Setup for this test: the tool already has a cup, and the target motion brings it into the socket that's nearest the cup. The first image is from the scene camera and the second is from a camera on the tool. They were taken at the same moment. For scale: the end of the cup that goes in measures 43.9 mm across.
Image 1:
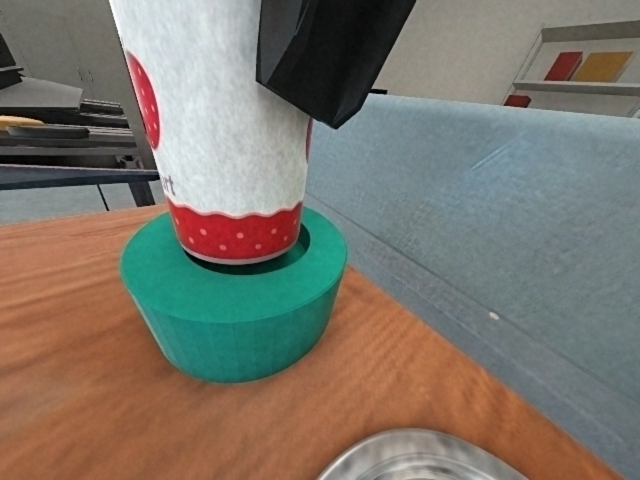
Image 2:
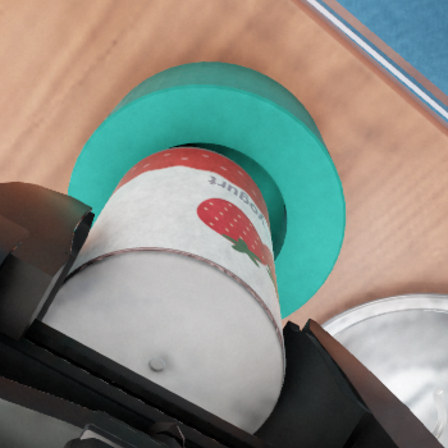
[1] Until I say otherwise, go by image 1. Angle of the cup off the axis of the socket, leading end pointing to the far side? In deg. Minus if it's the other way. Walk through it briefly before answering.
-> If it were straight, the cup would be seen about 58° from end-on
It's seen about 59° from end-on
Its tail end leans 59 - 58 = 1° to the far side, so its leading end points to the near side
Answer: -1

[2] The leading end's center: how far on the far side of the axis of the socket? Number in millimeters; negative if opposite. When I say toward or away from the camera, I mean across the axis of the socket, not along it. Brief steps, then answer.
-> Image 1: leading end at (244, 229), socket at (252, 233)
Image 2: leading end at (188, 220), socket at (201, 222)
Let g be the gap along the axis, d the offset away from image 1's camera, and s the offset to the right in image 1
s ≈ -2.9 mm
In image 1 it looks 1.5 mm out along the axis: 0.84 g + 0.54 d + 0.01 s = 1.5
In image 2 it looks 0.1 mm out along the axis: 0.44 g - 0.73 d - 0.51 s = 0.1
Solving: g = 0.4 mm, d = 2.2 mm
Answer: 2.2

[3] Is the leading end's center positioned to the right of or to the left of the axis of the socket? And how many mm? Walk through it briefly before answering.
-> Leading end at (244, 229), socket at (252, 233)
Gap along the axis ≈ 0.5 mm
Pushed straight in, it lands at (244, 230)
Its miss has a component of 7.8 px left
Scale that way ≈ 2.66 px/mm
Offset = 7.8 / 2.66 = 2.9 mm
Answer: 2.9 mm left
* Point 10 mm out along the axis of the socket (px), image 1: (251, 210)
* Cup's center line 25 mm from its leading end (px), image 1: (240, 165)
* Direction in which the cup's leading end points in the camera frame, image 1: [-0.15, 0.83, 0.53]
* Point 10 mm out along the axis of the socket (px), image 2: (198, 239)
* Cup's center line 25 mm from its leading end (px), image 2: (178, 265)
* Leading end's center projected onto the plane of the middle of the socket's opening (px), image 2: (188, 219)

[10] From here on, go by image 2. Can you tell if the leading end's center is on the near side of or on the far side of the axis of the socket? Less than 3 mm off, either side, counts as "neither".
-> neither

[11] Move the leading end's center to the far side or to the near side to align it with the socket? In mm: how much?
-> 0.0 mm

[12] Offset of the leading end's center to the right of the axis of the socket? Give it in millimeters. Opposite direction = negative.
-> -3.7

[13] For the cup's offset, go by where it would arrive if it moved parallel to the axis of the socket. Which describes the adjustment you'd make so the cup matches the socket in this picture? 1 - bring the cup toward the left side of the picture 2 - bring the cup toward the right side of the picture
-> 2
